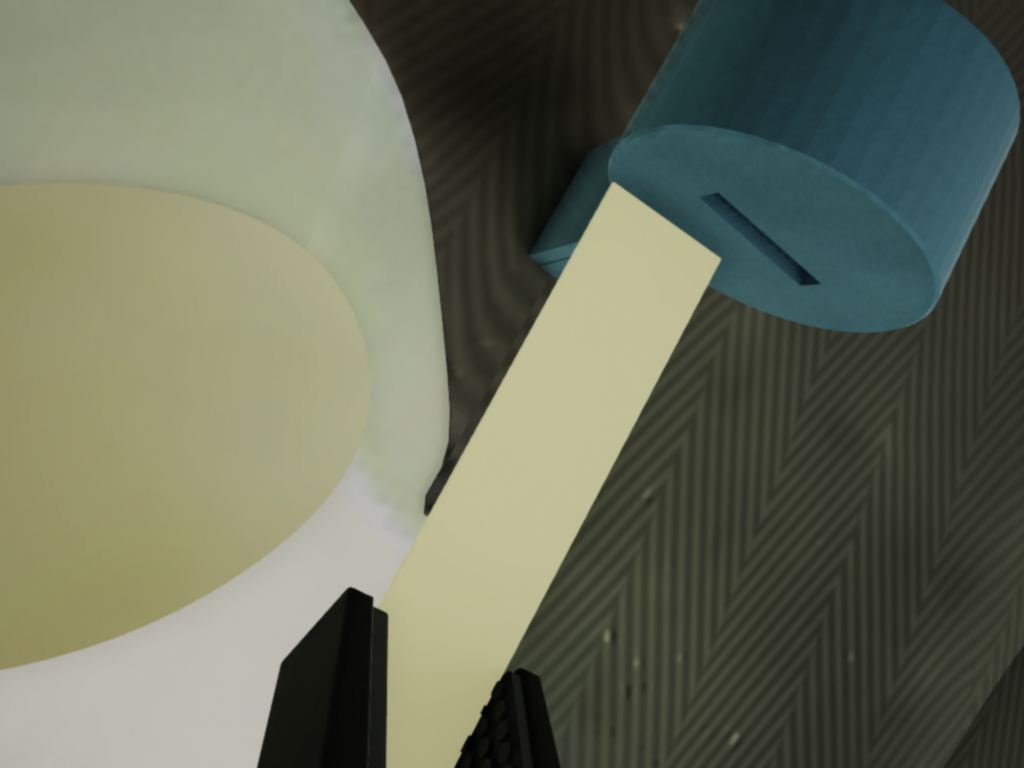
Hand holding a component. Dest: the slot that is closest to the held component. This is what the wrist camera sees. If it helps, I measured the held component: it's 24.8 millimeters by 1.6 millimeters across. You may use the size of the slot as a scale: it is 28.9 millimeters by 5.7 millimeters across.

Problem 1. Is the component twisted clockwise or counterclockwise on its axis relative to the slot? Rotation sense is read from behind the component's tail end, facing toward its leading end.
Counterclockwise
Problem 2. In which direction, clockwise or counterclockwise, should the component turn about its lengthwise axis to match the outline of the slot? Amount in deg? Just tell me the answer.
Clockwise, 6 deg
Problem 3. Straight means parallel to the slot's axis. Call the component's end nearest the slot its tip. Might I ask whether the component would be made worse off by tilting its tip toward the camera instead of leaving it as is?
Yes
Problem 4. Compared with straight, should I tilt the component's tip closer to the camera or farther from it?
Farther from the camera.
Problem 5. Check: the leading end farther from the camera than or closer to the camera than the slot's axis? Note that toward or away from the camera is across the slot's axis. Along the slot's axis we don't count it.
Closer
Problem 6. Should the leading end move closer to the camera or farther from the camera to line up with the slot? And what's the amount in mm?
Farther, 7 mm
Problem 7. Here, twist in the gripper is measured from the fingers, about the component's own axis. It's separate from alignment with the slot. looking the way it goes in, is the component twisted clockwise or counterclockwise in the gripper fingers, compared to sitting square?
counterclockwise
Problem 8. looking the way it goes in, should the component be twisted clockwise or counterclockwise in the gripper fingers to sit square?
clockwise
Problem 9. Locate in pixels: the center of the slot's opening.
[761, 241]
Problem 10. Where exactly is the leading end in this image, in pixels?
[667, 221]
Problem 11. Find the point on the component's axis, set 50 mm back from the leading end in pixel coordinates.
[534, 468]
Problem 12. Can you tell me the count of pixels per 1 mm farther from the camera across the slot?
2.4
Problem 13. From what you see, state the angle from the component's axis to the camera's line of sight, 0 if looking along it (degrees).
69 deg
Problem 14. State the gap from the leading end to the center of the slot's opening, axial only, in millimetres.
8 mm
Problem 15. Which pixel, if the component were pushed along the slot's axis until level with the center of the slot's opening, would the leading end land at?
[687, 185]
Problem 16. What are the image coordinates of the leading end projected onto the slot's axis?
[742, 276]
